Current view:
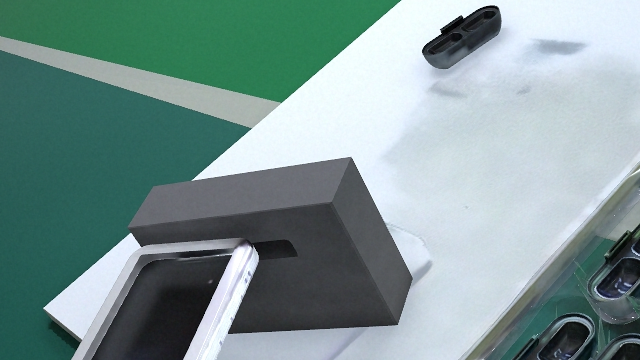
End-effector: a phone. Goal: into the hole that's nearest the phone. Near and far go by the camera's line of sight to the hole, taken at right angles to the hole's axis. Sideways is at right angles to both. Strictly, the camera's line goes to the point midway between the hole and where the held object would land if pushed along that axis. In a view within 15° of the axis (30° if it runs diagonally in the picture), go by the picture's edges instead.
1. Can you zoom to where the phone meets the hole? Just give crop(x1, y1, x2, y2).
crop(60, 30, 390, 360)
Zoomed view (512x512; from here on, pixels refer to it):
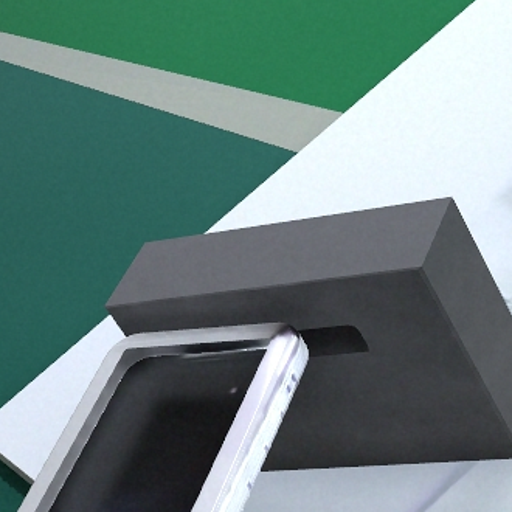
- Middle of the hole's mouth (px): (266, 347)
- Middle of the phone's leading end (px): (214, 337)
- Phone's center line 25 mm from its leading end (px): (187, 390)
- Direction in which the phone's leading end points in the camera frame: [0.28, -0.67, 0.69]
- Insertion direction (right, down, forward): [0.30, -0.65, 0.69]
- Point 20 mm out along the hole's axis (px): (244, 389)
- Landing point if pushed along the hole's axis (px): (217, 331)

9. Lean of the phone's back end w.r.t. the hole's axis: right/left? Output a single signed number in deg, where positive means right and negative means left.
2

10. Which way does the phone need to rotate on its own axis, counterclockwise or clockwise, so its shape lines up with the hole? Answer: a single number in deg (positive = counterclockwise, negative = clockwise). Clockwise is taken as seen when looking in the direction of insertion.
3

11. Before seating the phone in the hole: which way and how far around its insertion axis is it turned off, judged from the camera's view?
clockwise 3°

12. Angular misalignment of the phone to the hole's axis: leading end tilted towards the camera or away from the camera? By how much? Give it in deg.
0°
